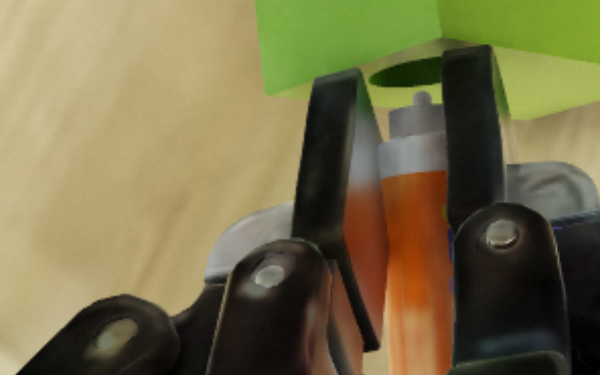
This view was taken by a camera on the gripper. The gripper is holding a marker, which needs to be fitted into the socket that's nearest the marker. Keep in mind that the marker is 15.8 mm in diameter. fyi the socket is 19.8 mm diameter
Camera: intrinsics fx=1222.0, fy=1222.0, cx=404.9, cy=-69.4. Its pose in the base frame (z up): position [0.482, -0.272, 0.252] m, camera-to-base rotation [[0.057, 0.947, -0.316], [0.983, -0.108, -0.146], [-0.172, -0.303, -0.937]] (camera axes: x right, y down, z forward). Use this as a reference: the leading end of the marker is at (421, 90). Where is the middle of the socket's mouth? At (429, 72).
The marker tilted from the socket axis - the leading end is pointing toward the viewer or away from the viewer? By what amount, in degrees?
0°

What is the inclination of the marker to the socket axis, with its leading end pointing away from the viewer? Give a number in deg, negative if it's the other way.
0

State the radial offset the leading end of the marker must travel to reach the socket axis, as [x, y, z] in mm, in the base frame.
[-0.1, 1.0, -5.2]

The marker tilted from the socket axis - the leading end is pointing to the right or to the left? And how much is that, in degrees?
right, 4°

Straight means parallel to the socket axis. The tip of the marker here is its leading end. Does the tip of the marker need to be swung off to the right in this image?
No.

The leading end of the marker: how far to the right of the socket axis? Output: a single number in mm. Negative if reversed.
-1.7

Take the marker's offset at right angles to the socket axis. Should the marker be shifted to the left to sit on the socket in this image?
No

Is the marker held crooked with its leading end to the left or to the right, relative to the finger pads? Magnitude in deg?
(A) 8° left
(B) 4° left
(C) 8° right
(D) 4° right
D

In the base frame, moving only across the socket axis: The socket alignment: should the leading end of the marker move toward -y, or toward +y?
+y

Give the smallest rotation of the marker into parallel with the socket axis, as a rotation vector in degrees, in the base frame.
[0, 0, 4]

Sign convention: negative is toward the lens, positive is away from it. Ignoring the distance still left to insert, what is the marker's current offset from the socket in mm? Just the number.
-5.1

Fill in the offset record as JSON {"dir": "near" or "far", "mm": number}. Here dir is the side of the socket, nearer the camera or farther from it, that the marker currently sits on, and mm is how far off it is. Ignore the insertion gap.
{"dir": "near", "mm": 5.1}
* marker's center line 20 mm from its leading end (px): (432, 222)
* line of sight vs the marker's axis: 79°
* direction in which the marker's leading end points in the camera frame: [-0.08, -0.94, 0.32]
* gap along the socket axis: 3.8 mm
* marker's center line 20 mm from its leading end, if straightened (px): (441, 221)
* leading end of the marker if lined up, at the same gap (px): (433, 95)
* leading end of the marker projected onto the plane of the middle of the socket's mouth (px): (417, 66)
